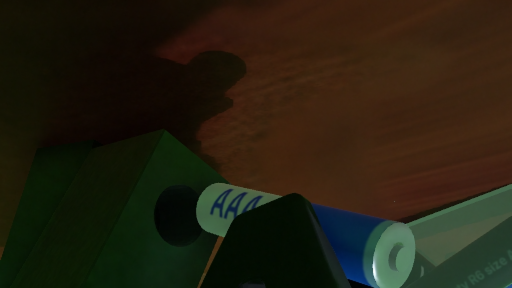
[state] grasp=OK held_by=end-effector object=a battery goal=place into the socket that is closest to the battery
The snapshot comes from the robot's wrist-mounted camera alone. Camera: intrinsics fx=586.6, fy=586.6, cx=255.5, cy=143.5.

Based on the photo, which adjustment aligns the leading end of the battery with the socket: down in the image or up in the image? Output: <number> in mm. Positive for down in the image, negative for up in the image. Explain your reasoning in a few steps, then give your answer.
Leading end at [215, 207], socket at [180, 215]
Gap along the axis ≈ 5.7 mm
Pushed straight in, it lands at [198, 209]
Its miss has a component of 4.2 px up in the image
Scale that way ≈ 4.86 px/mm
Offset = 4.2 / 4.86 = 0.9 mm
Answer: 0.9
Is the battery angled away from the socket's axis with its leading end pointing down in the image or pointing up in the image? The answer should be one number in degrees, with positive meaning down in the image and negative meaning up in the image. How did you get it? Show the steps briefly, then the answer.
Leading end at [215, 207]
30 mm back along its center line: [324, 237]
If it were straight, that would be at [330, 195]
The difference has a component of 41.1 px down in the image
At about 6.1 px/mm, that's 41.1 / 6.1 = 6.7 mm
Its back end leans asin(6.7 / 30) = 13° that way, so its leading end points up in the image
Answer: -13
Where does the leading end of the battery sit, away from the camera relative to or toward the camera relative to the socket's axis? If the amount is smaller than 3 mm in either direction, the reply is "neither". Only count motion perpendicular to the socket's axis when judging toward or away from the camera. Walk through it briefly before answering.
Leading end at [215, 207], socket at [180, 215]
Gap along the axis ≈ 5.7 mm
Pushed straight in, it lands at [198, 209]
Its miss has a component of 18.2 px away from the camera
Scale that way ≈ 3.87 px/mm
Offset = 18.2 / 3.87 = 4.7 mm
Answer: away
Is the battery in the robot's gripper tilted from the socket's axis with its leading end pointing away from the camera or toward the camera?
away
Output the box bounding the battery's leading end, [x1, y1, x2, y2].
[194, 182, 235, 232]
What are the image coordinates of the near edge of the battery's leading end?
[194, 209]
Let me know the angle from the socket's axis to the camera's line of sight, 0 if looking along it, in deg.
36°
